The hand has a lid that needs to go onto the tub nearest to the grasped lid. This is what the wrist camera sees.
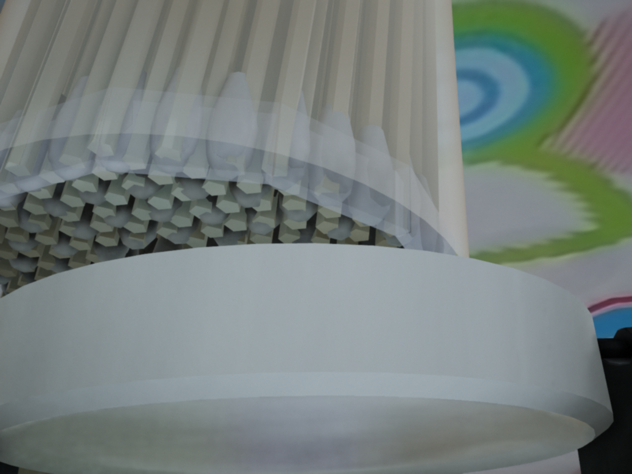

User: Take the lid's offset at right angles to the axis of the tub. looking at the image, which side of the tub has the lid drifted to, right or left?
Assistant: right
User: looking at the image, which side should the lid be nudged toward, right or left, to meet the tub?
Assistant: left
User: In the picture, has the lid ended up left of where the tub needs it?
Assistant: No
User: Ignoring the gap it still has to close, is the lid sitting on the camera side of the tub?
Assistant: Yes
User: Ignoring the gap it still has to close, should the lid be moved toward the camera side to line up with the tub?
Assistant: No
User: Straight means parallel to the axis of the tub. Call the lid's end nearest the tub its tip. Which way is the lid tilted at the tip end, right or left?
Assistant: Left
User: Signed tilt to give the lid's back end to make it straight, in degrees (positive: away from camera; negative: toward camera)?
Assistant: -5°
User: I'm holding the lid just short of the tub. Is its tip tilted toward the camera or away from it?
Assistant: Toward the camera.
